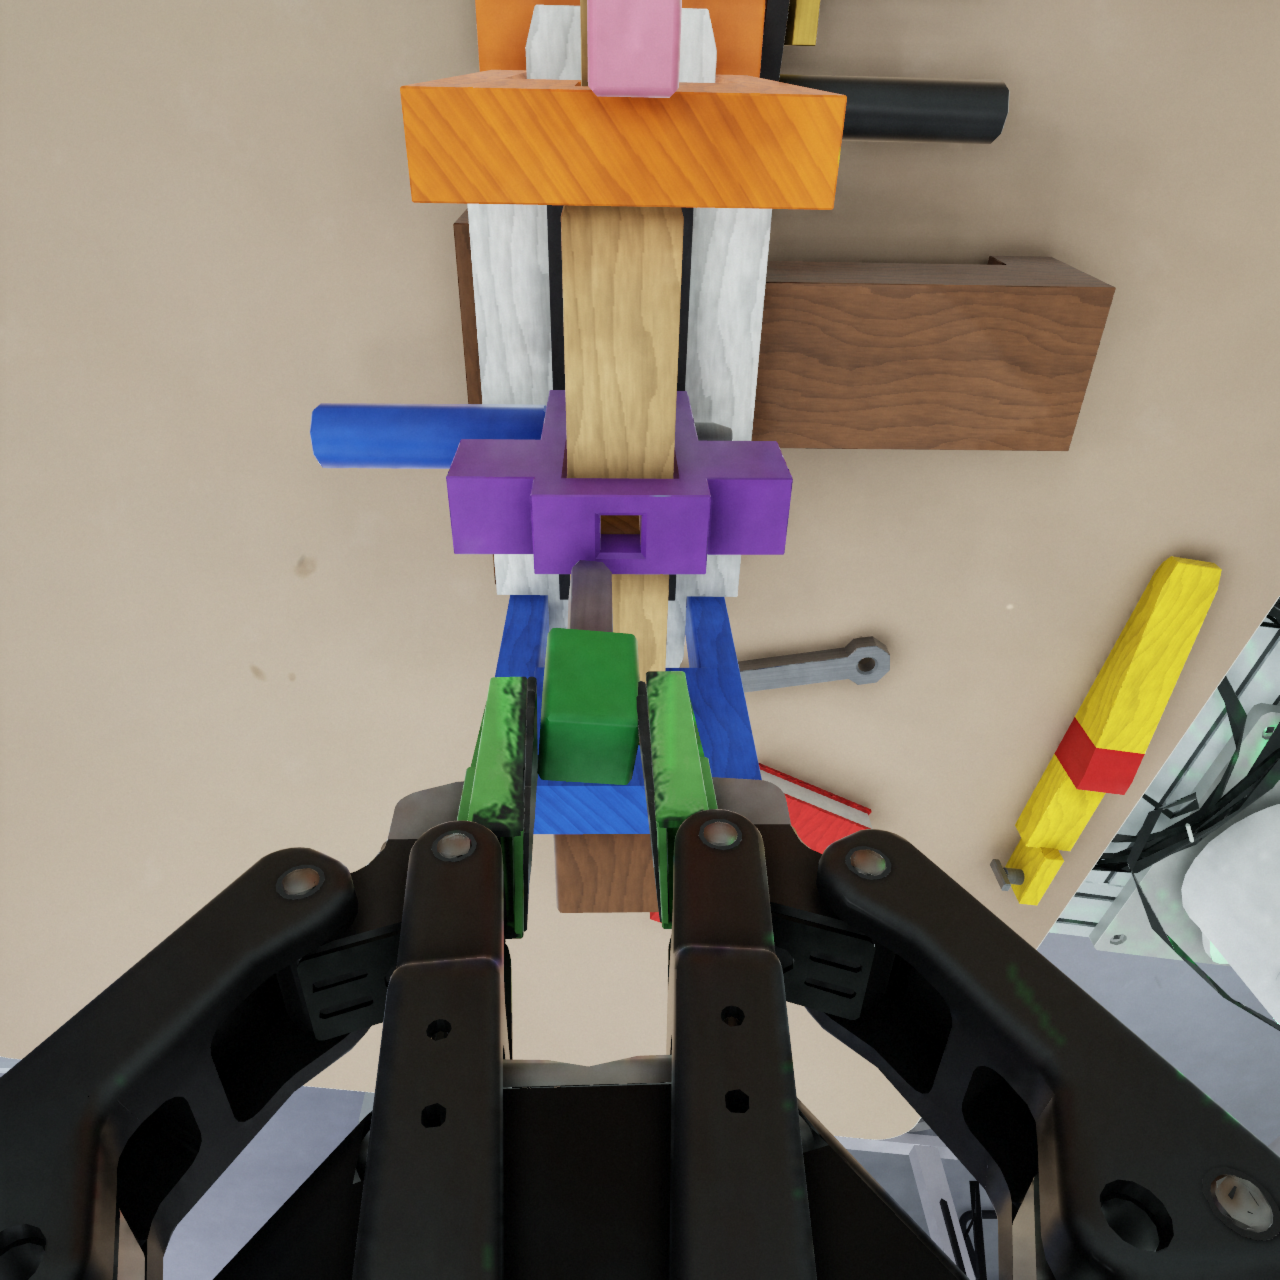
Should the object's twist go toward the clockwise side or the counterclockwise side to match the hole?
counterclockwise

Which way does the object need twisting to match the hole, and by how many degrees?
Counterclockwise, 7°

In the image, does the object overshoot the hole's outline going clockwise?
Yes.

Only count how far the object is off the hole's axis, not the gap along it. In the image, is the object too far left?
Yes

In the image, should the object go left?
No

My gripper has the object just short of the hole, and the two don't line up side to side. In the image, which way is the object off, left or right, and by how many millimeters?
Left, 6.2 mm

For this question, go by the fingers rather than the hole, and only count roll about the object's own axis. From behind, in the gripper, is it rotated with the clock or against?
with

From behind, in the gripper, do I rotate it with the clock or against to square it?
against

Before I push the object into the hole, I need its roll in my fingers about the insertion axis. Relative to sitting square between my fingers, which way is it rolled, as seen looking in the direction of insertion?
Clockwise

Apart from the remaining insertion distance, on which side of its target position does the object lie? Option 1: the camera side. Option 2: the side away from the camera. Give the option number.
2

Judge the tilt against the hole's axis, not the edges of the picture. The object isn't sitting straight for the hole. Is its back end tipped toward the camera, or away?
Away

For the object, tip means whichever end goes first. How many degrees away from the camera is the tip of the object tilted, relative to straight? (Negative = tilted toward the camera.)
-7°

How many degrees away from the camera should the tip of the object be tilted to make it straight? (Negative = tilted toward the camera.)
7°
